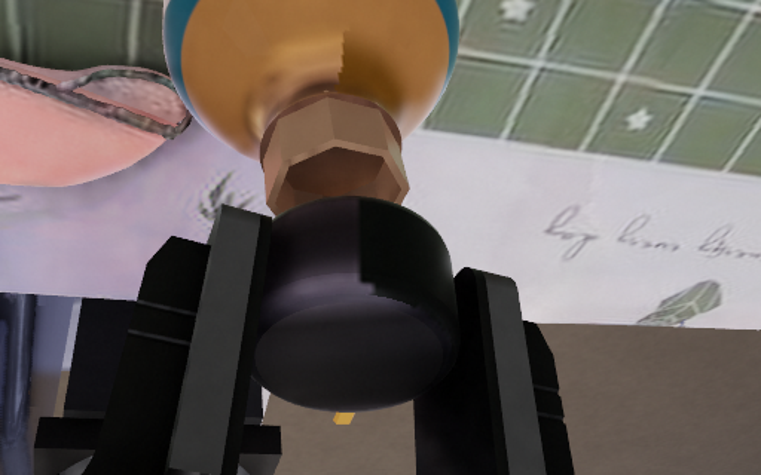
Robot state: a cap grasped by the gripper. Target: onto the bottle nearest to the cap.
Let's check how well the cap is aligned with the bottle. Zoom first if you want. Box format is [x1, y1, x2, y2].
[190, 0, 630, 440]
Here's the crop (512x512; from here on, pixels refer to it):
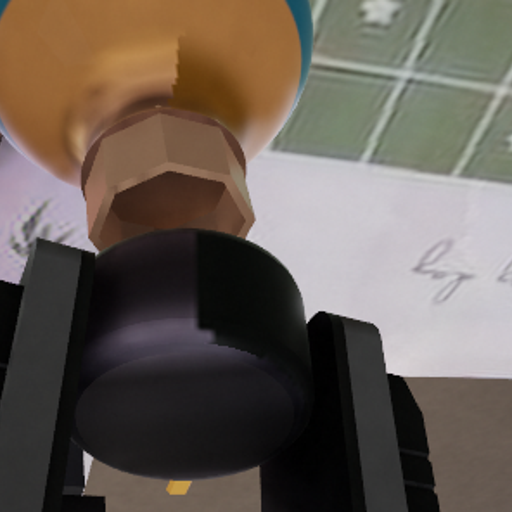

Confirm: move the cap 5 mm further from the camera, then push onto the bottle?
No. Swing the cap's tail end 6° to the right, pivoting on its leading end. Then make that move, and slide it straight on.

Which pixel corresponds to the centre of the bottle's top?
[171, 229]

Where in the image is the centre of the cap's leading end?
[185, 305]

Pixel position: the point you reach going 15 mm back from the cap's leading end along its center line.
[185, 401]

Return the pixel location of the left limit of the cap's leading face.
[70, 313]

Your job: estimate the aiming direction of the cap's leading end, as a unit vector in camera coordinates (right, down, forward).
[-0.03, -0.72, 0.69]

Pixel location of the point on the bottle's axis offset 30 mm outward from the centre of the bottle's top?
[196, 391]

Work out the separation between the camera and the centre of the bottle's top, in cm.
13.1 cm

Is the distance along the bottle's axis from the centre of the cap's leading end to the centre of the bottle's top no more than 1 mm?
no

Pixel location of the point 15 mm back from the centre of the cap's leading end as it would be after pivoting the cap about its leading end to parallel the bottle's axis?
[199, 399]

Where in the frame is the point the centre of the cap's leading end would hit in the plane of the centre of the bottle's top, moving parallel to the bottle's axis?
[169, 202]

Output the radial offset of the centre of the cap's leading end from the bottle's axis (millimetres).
5 mm
